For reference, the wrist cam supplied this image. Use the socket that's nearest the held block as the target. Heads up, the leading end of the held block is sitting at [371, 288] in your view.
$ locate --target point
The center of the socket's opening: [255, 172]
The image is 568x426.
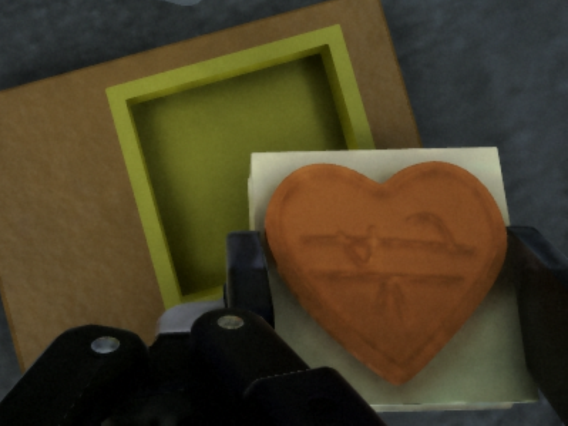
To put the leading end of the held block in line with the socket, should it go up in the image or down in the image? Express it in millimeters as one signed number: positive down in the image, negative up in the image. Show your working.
Leading end at [371, 288], socket at [255, 172]
Gap along the axis ≈ 22.4 mm
Pushed straight in, it lands at [351, 277]
Its miss has a component of 105.4 px down in the image
Scale that way ≈ 4.12 px/mm
Offset = 105.4 / 4.12 = 25.6 mm
Answer: -25.6

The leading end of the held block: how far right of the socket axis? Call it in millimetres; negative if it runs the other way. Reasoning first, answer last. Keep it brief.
Leading end at [371, 288], socket at [255, 172]
Gap along the axis ≈ 22.4 mm
Pushed straight in, it lands at [351, 277]
Its miss has a component of 96.1 px right
Scale that way ≈ 4.1 px/mm
Offset = 96.1 / 4.1 = 23.4 mm
Answer: 23.4

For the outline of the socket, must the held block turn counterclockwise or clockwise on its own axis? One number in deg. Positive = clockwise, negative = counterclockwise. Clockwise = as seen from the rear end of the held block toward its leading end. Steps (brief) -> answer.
Across its leading end, its midline runs from [252, 291] to [489, 286]
Matched to the socket, that would run from [257, 320] to [481, 257]
So it's rolled about 14° clockwise
Answer: -14

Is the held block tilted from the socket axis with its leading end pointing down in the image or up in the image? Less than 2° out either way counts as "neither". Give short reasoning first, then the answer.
Leading end at [371, 288]
20 mm back along its center line: [389, 266]
If it were straight, that would be at [392, 301]
The difference has a component of 34.6 px up in the image
At about 5.24 px/mm, that's 34.6 / 5.24 = 6.6 mm
Its rear end leans asin(6.6 / 20) = 19° that way, so its leading end points down in the image
Answer: down

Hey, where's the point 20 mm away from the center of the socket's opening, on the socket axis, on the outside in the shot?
[261, 170]

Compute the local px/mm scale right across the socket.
4.1

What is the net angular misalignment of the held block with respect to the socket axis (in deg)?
19°
